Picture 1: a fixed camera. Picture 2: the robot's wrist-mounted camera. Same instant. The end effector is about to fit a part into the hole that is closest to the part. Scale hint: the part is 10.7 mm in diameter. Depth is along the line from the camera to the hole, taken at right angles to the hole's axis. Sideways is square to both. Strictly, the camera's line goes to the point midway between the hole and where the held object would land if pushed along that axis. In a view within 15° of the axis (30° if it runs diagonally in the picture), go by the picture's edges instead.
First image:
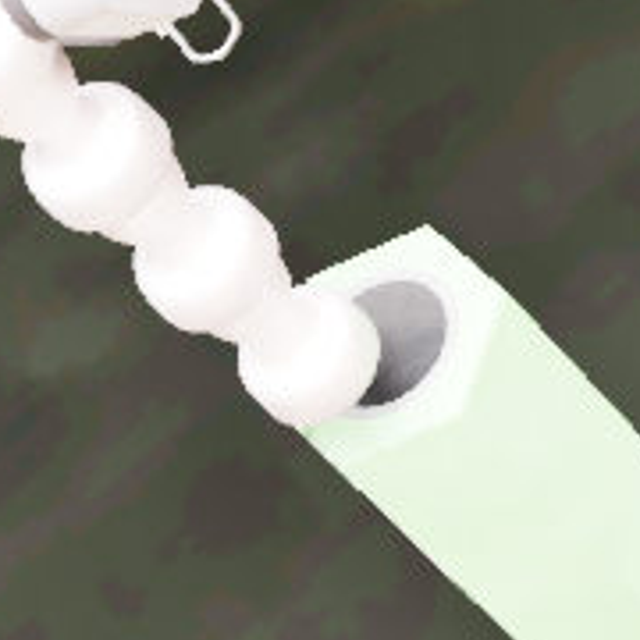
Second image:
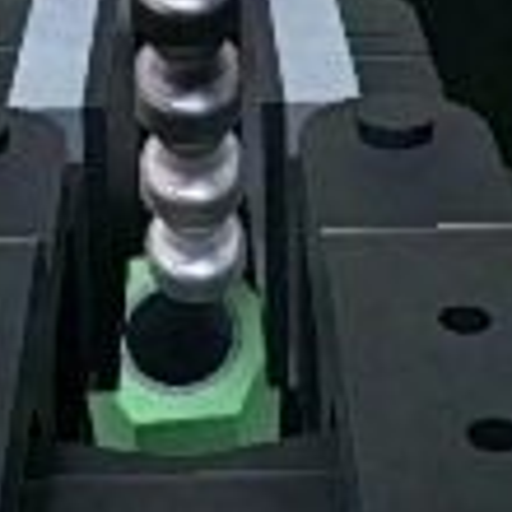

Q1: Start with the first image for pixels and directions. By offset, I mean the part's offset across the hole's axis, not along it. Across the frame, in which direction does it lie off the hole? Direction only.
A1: left
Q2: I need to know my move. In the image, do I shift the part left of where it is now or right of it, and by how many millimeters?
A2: Right of it, 4.8 mm
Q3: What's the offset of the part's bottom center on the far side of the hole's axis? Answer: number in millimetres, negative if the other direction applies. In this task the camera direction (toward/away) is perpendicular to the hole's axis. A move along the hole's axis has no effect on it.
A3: -3.5
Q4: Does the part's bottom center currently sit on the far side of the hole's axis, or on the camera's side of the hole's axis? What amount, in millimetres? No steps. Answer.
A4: camera's side, 3.5 mm
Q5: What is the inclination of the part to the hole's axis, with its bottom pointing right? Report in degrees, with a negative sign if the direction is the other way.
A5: 1
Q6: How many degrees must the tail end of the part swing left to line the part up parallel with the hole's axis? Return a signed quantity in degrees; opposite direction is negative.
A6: -1
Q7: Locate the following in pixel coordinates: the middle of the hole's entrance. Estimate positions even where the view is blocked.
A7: (382, 343)
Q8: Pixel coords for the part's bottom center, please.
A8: (322, 367)
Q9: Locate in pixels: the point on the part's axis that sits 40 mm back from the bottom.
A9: (52, 114)
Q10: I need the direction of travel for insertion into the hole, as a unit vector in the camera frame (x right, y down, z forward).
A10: [0.48, 0.48, 0.73]
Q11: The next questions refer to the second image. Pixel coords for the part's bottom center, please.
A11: (196, 258)
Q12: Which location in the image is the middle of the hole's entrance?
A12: (179, 334)
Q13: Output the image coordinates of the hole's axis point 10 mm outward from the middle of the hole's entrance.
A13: (175, 293)
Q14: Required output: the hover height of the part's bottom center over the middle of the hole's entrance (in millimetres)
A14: 6.8 mm
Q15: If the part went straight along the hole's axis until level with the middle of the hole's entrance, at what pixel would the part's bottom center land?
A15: (198, 287)
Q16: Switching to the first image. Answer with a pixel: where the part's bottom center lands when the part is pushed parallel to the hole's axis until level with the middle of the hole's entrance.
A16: (363, 408)
